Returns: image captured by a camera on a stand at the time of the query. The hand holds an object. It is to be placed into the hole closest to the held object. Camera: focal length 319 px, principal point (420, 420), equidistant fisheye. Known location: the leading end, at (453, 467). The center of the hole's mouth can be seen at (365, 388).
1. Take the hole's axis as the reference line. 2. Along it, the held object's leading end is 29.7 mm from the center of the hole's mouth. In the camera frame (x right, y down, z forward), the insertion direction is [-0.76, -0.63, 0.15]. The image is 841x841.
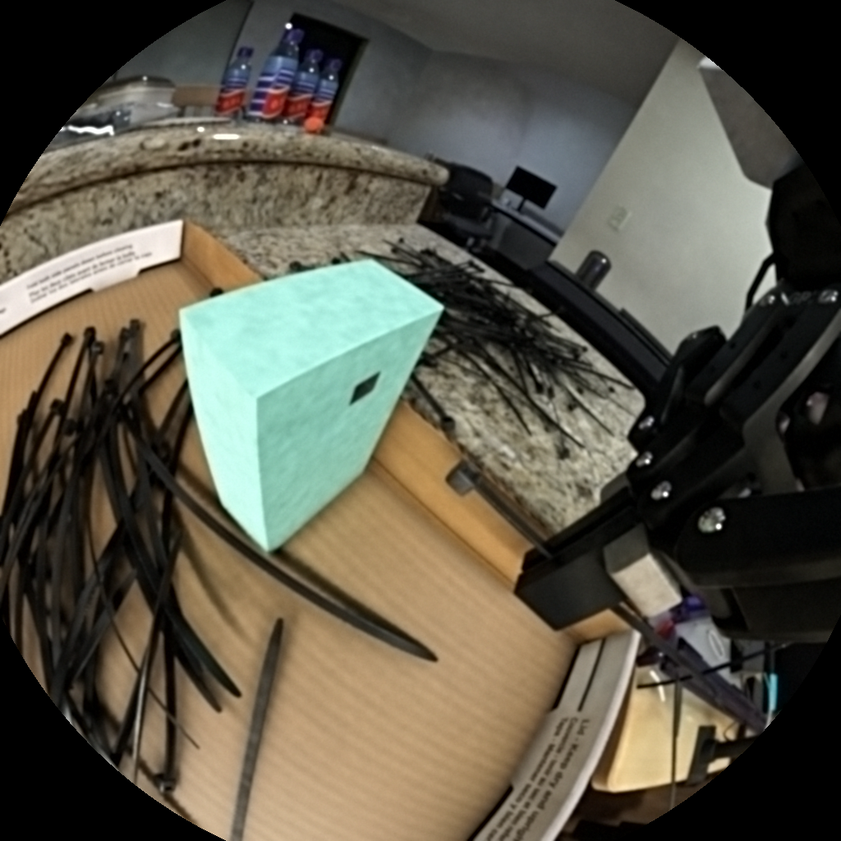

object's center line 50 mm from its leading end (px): (580, 583)
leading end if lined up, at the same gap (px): (456, 464)
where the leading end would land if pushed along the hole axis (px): (365, 394)
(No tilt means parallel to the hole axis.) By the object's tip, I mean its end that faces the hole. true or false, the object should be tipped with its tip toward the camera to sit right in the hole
false
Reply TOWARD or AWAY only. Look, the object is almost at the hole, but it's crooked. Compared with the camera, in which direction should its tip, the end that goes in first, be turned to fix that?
AWAY
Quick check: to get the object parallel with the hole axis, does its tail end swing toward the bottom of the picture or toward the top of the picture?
up
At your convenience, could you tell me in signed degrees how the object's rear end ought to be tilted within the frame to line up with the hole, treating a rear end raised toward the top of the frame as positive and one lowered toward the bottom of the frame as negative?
+3.0°
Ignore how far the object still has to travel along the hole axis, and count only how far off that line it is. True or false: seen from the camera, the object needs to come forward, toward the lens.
True
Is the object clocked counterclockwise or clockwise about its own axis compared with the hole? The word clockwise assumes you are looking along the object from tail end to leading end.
clockwise
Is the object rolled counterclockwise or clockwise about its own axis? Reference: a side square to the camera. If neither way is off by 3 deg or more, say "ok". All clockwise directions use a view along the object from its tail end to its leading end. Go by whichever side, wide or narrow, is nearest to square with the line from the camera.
counterclockwise
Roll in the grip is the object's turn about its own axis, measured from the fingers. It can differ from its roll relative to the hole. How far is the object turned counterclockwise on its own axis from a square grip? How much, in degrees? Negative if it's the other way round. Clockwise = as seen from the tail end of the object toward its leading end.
0.4
